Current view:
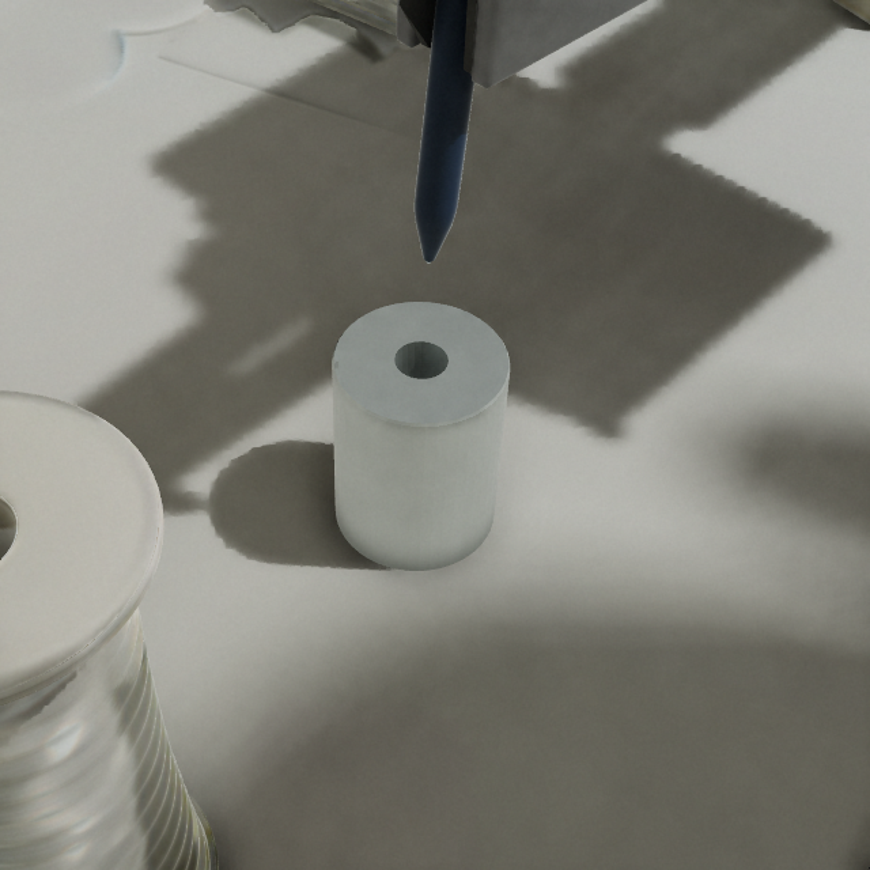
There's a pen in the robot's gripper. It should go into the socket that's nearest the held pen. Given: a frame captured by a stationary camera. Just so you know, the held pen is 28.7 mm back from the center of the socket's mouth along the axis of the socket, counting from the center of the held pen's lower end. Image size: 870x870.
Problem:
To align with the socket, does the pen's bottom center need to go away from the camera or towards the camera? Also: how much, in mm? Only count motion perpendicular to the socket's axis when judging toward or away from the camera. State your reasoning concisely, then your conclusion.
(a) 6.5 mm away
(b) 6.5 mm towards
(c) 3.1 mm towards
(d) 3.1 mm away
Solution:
Bottom at [428, 263], socket at [421, 360]
Gap along the axis ≈ 28.7 mm
Pushed straight in, it lands at [423, 370]
Its miss has a component of 10.4 px towards the camera
Scale that way ≈ 3.35 px/mm
Offset = 10.4 / 3.35 = 3.1 mm
Answer: d
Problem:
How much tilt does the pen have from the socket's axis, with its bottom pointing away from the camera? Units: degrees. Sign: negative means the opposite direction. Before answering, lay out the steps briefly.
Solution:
If it were straight, the pen would be seen about 50° from end-on
It's seen about 53° from end-on
Its top leans 53 - 50 = 3° away from the camera, so its bottom points towards the camera
Answer: -3
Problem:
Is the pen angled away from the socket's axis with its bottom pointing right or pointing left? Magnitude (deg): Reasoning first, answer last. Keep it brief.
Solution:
Bottom at [428, 263]
50 mm back along its center line: [458, 24]
If it were straight, that would be at [438, 31]
The difference has a component of 19.4 px right
At about 6.0 px/mm, that's 19.4 / 6.0 = 3.2 mm
Its top leans asin(3.2 / 50) = 4° that way, so its bottom points left
Answer: Left, 4°
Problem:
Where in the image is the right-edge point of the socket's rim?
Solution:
[448, 361]
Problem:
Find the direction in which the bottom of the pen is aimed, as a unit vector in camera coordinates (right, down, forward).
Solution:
[-0.10, 0.72, 0.69]
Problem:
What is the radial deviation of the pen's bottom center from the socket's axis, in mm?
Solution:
3.1 mm
